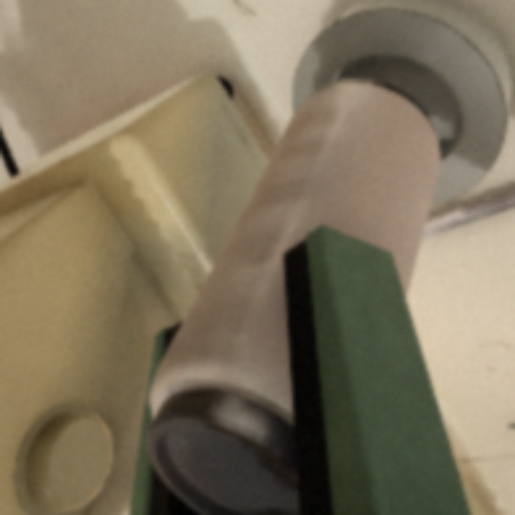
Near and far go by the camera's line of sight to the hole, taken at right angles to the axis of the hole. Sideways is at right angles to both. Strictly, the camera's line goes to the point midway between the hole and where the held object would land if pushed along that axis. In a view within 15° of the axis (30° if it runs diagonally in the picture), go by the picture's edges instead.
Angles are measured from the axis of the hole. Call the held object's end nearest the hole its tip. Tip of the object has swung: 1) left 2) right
1
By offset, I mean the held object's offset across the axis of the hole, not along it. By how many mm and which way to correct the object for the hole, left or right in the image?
4.1 mm right
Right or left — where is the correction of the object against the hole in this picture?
Right
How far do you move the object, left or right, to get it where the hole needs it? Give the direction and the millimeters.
4.1 mm right
